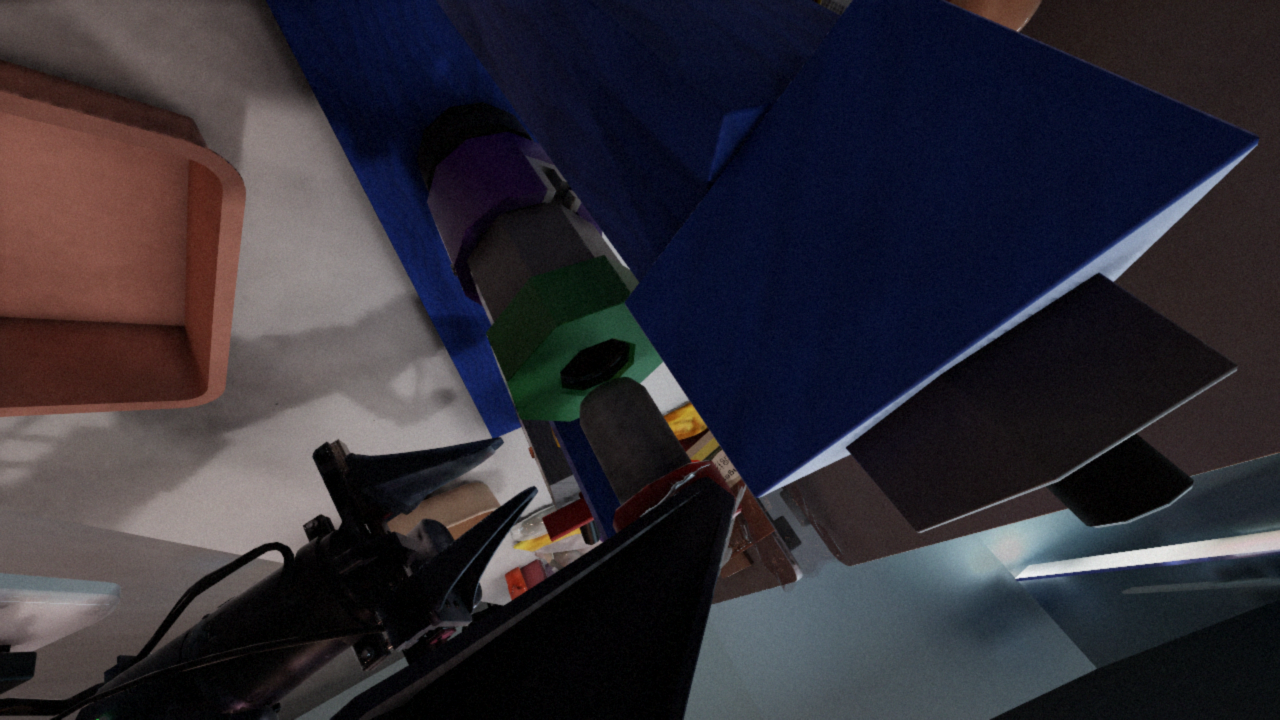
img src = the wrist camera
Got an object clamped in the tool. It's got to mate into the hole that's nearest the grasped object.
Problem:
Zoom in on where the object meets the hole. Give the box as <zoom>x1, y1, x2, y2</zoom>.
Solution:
<zoom>490, 290, 770, 570</zoom>
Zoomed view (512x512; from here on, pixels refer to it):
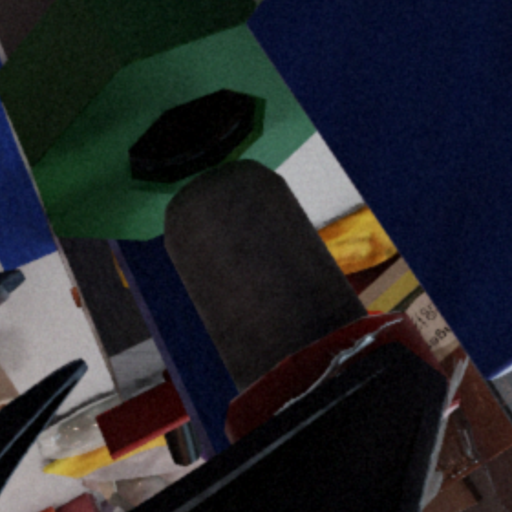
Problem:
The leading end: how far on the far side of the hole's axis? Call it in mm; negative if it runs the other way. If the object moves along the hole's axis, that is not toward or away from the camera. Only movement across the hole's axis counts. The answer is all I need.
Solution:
-2.4
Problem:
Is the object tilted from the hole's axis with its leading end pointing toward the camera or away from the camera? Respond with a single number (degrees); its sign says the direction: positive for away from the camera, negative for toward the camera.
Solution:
-1
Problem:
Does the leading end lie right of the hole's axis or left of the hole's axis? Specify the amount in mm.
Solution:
1.9 mm left
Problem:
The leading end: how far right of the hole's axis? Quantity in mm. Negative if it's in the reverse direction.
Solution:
-1.9
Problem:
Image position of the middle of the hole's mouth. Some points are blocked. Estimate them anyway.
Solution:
(197, 142)
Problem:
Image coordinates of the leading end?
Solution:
(214, 193)
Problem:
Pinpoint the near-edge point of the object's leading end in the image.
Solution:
(201, 170)
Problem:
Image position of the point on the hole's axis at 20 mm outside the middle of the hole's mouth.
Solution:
(244, 224)
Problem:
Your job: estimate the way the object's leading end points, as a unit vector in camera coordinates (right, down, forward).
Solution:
[-0.48, -0.75, 0.45]
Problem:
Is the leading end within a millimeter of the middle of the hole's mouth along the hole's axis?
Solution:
no
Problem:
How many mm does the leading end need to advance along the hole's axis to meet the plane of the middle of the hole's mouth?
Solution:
12.7 mm
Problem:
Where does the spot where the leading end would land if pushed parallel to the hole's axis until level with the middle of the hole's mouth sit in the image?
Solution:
(185, 142)
